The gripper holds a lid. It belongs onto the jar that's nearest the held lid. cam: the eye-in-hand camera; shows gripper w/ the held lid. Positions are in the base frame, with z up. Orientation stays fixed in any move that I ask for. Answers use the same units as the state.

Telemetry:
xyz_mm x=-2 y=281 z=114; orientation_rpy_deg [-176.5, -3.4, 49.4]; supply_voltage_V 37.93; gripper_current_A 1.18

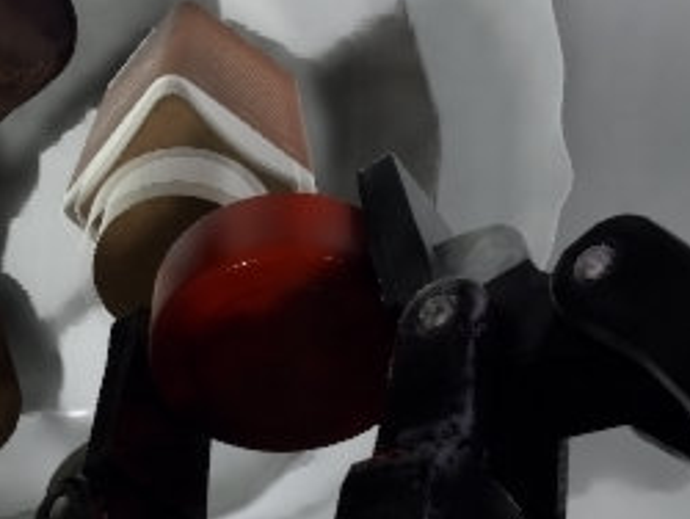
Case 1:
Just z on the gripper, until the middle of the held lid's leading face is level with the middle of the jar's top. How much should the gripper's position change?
x=0 y=0 z=-14
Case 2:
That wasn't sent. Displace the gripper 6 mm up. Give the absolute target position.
x=-2 y=281 z=120
